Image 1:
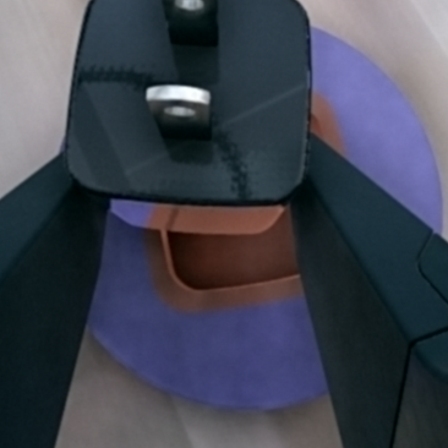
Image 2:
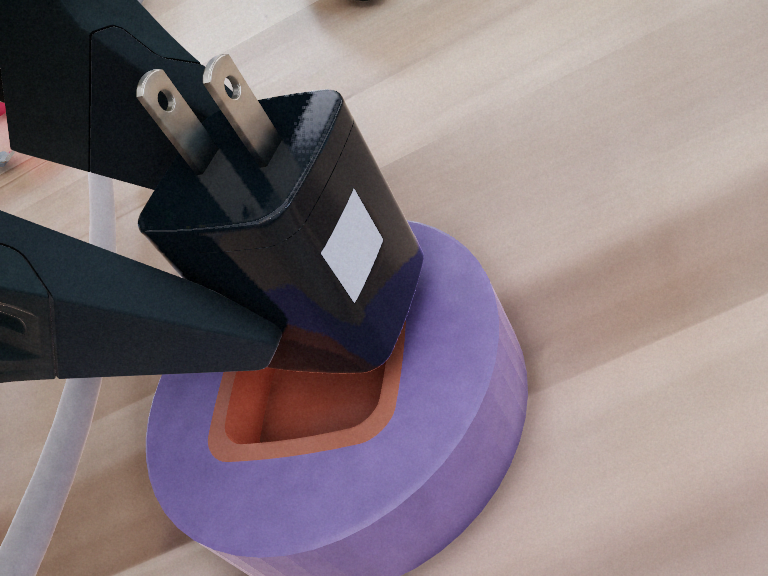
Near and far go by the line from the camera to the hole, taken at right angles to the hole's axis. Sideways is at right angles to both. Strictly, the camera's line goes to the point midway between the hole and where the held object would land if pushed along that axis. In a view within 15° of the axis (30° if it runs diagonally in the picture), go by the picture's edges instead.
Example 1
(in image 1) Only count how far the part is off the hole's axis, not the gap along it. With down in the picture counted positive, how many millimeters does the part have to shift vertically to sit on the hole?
7.4 mm

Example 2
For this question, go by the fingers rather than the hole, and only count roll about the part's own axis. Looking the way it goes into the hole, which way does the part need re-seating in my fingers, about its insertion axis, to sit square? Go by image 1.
Counterclockwise

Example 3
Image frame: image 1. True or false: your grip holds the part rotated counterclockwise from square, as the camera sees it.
False

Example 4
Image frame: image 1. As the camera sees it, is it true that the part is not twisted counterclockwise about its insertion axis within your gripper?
Yes

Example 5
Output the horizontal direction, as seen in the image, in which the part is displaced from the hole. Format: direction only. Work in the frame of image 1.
left

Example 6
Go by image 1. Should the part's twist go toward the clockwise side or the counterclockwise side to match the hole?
counterclockwise

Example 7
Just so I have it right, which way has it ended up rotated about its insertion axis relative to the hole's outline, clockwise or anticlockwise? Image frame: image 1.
Clockwise

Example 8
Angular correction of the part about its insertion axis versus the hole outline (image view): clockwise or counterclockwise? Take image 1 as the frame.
counterclockwise
